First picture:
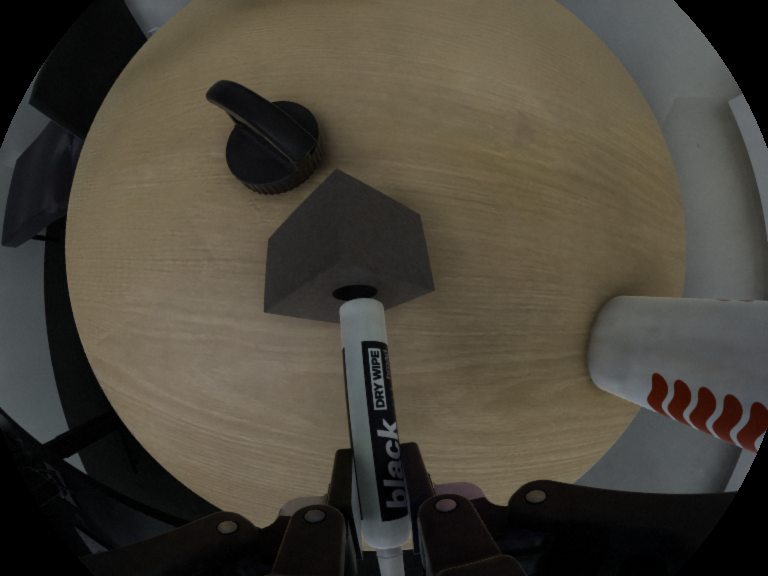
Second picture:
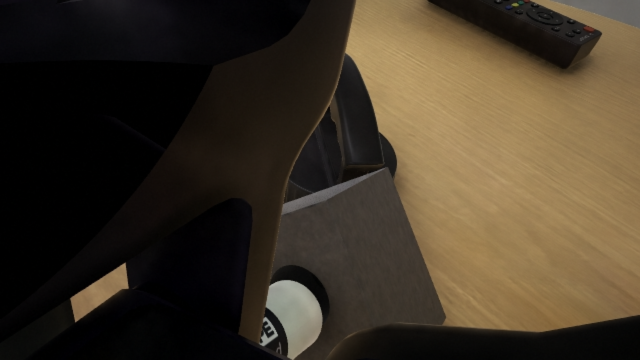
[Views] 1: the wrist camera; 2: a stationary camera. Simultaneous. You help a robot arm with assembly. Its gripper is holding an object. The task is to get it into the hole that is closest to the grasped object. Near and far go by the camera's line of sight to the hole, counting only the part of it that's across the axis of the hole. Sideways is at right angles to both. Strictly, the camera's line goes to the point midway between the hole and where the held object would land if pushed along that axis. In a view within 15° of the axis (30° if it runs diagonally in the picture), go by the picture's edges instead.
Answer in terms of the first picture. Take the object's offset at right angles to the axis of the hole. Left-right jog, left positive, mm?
2.2 mm
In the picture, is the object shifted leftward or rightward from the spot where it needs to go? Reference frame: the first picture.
It's shifted rightward.
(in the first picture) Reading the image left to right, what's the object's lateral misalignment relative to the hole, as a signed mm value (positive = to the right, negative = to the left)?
+2.2 mm
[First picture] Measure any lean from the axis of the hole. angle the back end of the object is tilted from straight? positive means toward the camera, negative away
+10°
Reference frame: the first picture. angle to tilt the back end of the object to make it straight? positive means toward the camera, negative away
-10°
